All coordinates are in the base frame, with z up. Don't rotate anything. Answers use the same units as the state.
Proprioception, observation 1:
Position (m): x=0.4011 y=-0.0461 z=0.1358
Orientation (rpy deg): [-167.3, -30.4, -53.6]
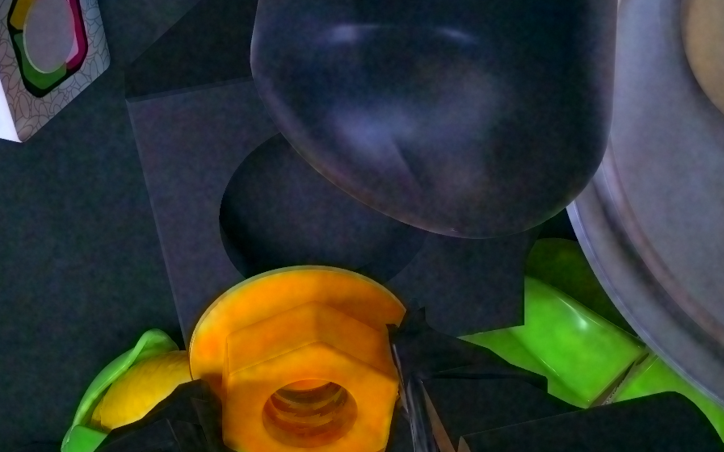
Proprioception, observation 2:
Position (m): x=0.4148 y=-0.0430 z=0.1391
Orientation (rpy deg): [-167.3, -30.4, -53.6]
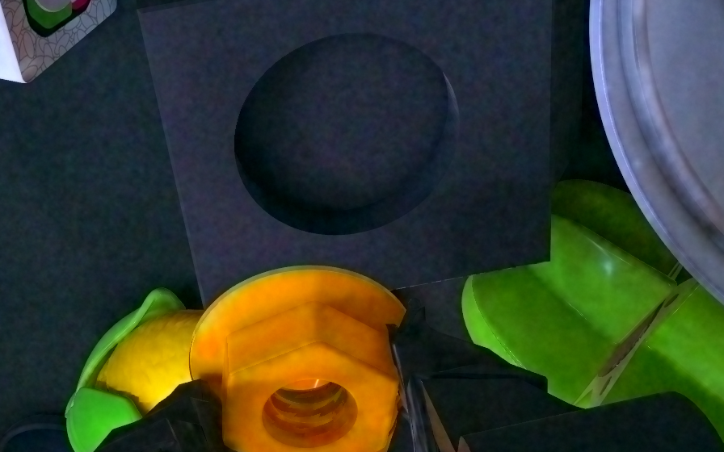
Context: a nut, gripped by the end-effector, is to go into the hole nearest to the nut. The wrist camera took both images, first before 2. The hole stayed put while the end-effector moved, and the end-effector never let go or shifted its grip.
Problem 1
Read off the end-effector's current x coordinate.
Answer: 0.4148 m
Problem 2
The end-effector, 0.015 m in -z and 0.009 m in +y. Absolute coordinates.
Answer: x=0.4148 y=-0.0340 z=0.1241
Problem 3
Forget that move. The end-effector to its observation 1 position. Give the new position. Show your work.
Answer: Now at x=0.4148 y=-0.0430 z=0.1391
Move by x=-0.0137 y=-0.0031 z=-0.0033
x: 0.4148 - 0.0137 = 0.4011
y: -0.0430 - 0.0031 = -0.0461
z: 0.1391 - 0.0033 = 0.1358
Answer: x=0.4011 y=-0.0461 z=0.1358
